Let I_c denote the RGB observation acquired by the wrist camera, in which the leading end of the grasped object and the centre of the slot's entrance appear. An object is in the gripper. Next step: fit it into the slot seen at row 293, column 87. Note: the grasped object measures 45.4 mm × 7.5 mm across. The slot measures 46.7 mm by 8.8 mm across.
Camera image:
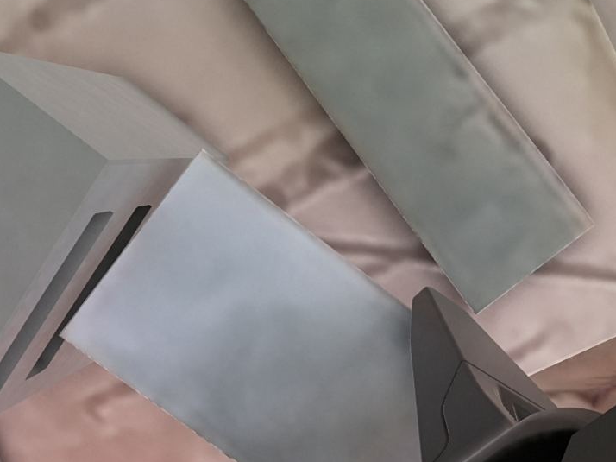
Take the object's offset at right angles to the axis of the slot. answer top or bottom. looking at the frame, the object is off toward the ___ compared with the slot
top
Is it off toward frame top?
Yes
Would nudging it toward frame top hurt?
Yes
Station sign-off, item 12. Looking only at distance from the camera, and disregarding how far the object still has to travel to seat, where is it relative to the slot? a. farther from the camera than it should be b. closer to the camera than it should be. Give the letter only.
b
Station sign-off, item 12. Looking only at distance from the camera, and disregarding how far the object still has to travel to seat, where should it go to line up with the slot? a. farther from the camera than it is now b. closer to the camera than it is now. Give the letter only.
a
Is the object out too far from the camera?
No
